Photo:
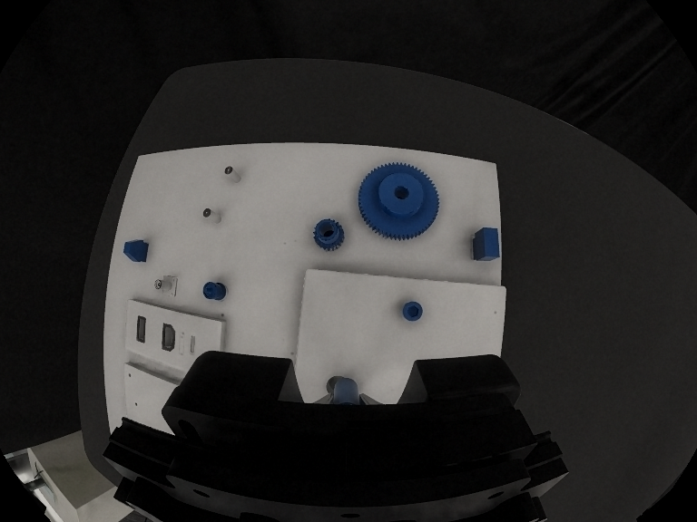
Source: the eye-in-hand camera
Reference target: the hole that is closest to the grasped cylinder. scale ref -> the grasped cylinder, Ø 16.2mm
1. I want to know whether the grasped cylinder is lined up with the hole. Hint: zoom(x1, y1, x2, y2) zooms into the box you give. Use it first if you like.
zoom(300, 330, 400, 430)
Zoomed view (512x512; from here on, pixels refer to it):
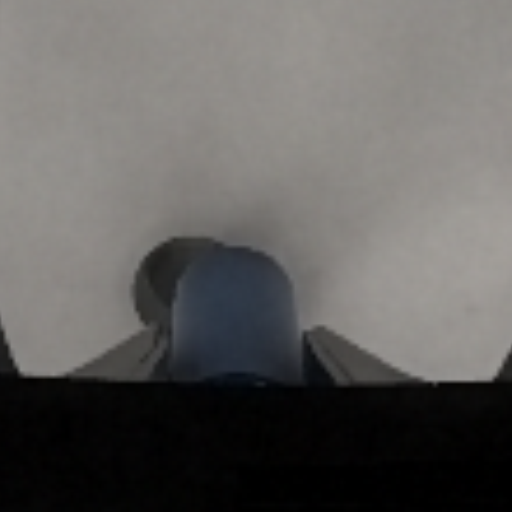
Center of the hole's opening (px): (193, 293)
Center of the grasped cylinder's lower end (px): (234, 300)
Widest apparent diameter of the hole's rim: 123 px
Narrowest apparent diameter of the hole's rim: 111 px
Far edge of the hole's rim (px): (179, 348)
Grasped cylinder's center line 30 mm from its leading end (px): (236, 377)
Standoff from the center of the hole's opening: 2.0 mm
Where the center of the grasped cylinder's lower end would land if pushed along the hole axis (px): (235, 296)
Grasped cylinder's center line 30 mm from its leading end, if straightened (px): (218, 375)

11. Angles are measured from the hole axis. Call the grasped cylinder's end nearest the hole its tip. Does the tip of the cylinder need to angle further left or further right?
Further right

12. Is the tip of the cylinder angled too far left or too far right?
Too far left

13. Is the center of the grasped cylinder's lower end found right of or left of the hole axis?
Right

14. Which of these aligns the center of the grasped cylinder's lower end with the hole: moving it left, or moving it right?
Left
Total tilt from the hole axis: 4°
